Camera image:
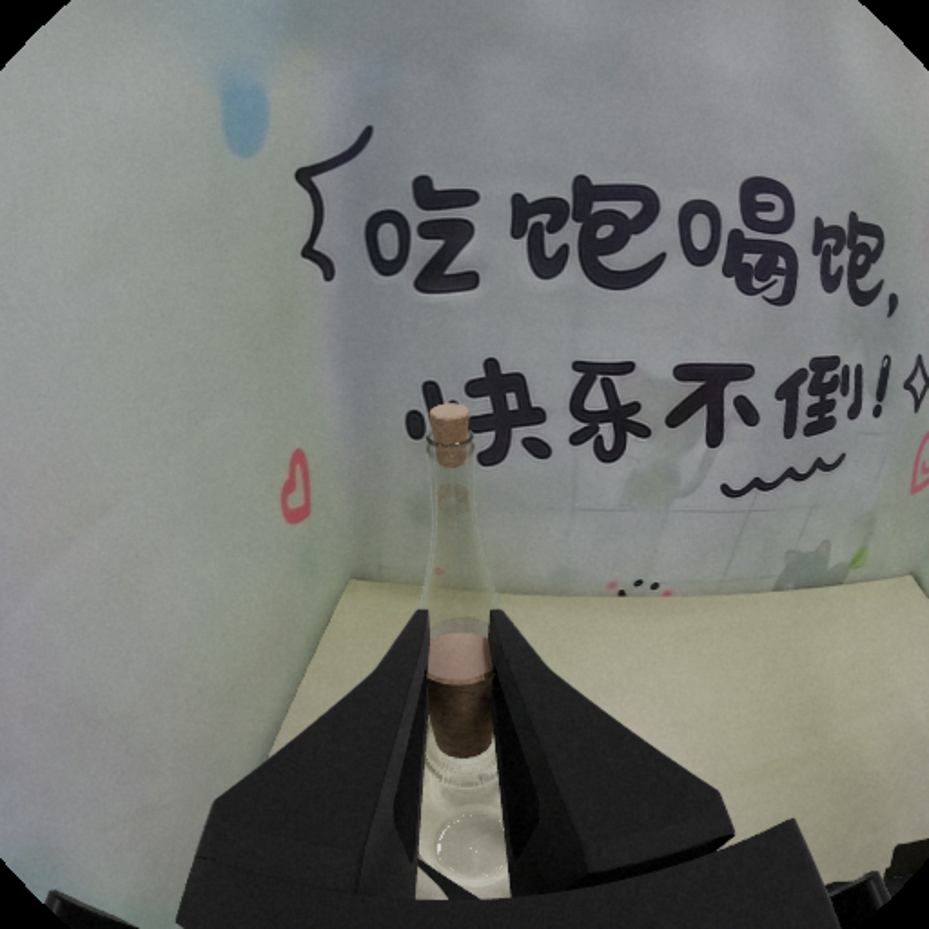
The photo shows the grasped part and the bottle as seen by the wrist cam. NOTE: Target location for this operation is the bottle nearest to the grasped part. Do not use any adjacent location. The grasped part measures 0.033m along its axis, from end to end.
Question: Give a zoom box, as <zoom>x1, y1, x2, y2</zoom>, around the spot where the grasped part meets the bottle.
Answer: <zoom>370, 620, 580, 830</zoom>
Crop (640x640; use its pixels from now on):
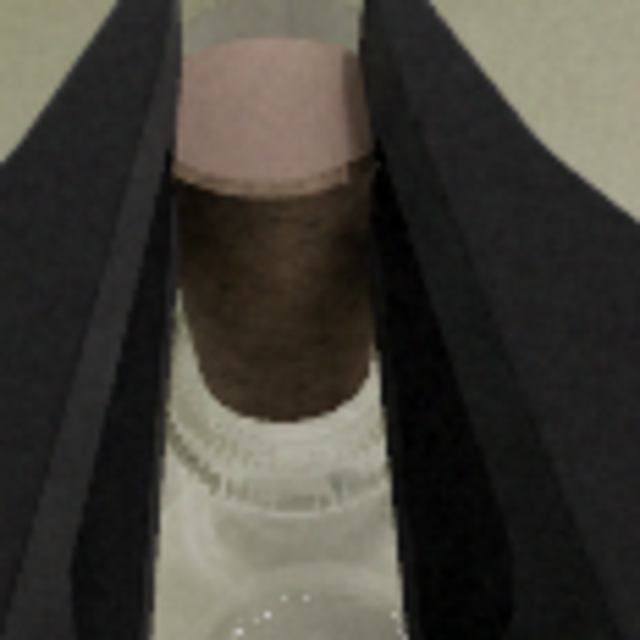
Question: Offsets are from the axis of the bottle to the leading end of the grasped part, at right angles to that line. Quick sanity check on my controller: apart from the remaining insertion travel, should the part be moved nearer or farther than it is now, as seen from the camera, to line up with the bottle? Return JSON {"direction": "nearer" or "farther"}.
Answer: {"direction": "farther"}
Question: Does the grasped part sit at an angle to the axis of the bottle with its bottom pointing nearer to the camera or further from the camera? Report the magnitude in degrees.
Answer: 20° nearer
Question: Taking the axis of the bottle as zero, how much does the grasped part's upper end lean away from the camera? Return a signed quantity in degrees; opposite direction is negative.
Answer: +20
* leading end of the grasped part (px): (285, 366)
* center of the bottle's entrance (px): (290, 344)
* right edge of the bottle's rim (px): (397, 335)
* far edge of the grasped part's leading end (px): (280, 308)
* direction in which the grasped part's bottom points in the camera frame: [0.03, 0.98, 0.18]
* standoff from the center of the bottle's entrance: 6 mm
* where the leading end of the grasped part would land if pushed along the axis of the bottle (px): (287, 387)
